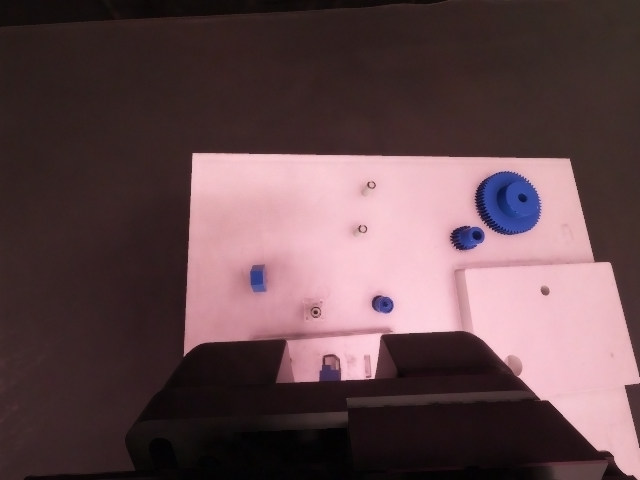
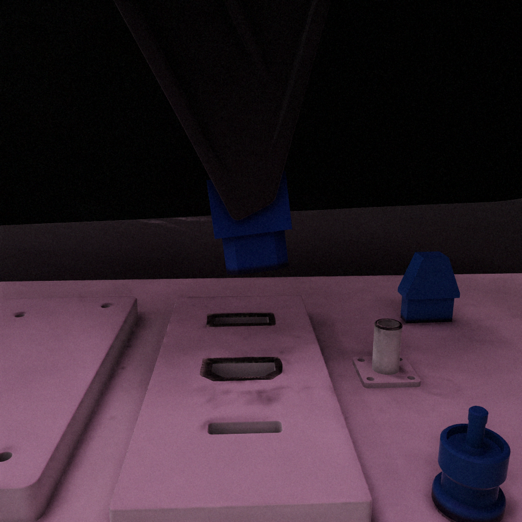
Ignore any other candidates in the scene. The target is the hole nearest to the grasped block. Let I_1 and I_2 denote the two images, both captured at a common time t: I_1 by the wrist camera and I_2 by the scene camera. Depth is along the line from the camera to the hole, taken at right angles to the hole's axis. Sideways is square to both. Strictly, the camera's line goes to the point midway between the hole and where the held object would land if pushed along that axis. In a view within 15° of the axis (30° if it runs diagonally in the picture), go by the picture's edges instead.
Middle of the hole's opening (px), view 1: (331, 369)
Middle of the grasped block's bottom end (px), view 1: (329, 378)
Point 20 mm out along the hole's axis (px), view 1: (336, 379)
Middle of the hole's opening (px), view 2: (243, 368)
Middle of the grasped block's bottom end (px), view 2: (257, 269)
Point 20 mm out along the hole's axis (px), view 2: (242, 302)
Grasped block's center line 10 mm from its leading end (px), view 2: (253, 234)
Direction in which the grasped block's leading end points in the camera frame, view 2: [0.12, 0.98, 0.16]
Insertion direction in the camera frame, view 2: [0.00, 0.96, 0.27]
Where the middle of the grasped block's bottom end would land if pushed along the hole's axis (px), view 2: (258, 358)
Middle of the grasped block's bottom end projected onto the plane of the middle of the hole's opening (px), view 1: (323, 364)

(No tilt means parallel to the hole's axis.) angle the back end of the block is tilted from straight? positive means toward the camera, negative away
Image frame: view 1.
-4°

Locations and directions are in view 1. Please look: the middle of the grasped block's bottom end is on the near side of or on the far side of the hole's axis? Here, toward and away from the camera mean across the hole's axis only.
Near side

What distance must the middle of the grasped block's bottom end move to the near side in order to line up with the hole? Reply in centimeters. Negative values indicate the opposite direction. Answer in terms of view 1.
-0.6

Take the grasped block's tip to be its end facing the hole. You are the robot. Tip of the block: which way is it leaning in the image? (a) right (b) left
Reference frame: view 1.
a

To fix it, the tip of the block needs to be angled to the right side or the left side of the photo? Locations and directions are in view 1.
It needs to be angled to the left side.

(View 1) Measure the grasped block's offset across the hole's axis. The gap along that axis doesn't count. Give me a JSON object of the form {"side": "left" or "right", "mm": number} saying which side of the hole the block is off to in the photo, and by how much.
{"side": "left", "mm": 4}
